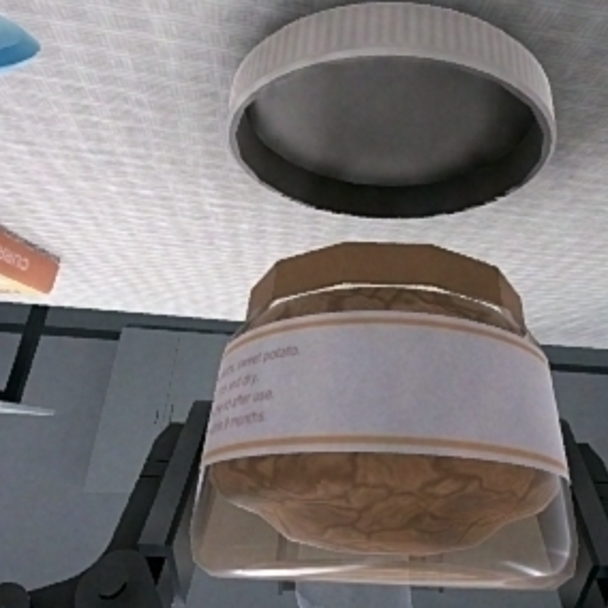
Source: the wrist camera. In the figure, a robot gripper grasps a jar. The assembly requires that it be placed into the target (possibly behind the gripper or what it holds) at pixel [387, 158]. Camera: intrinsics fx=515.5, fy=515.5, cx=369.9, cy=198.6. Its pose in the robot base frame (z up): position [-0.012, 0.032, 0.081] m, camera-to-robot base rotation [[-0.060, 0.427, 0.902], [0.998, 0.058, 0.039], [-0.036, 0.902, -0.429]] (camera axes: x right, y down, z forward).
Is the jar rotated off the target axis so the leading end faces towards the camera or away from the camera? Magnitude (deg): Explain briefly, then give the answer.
If it were straight, the jar would be seen about 77° from end-on
It's seen about 66° from end-on
Its back end leans 77 - 66 = 11° towards the camera, so its leading end points away from the camera
Answer: 11° away

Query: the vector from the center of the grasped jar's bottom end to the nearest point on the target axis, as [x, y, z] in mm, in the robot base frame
[-31.2, -2.5, 0.0]

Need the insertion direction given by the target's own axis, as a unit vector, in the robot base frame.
[0.00, 0.00, -1.00]

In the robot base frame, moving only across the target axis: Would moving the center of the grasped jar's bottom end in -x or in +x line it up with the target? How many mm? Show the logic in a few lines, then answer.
Move right ≈ -0.1 mm, along [-0.08, 1.00, 0.00]
Move away from the camera ≈ -31.3 mm, along [1.00, 0.08, 0.00]
x: -0.1 × -0.08 + -31.3 × 1.0 = -31.3 mm
Answer: 31.3 mm -x

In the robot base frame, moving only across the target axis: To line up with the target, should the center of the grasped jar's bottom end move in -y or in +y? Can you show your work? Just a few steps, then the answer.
Move right ≈ -0.1 mm, along [-0.08, 1.00, 0.00]
Move away from the camera ≈ -31.3 mm, along [1.00, 0.08, 0.00]
y: -0.1 × 1.0 + -31.3 × 0.08 = -2.6 mm
Answer: -y

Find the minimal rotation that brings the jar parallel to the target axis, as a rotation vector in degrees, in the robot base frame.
[0, 10, 0]

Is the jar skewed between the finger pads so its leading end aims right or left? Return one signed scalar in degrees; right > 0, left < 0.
0

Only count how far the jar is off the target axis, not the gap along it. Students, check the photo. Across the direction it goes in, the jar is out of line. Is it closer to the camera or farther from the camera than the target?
Farther
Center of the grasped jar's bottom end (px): (384, 308)
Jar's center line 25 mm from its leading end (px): (383, 398)
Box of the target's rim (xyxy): [236, 58, 542, 218]
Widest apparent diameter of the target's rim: 306 px
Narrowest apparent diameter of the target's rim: 159 px
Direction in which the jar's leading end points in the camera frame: [0.03, -0.81, 0.59]
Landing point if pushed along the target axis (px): (386, 208)
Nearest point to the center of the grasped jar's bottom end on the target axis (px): (384, 276)
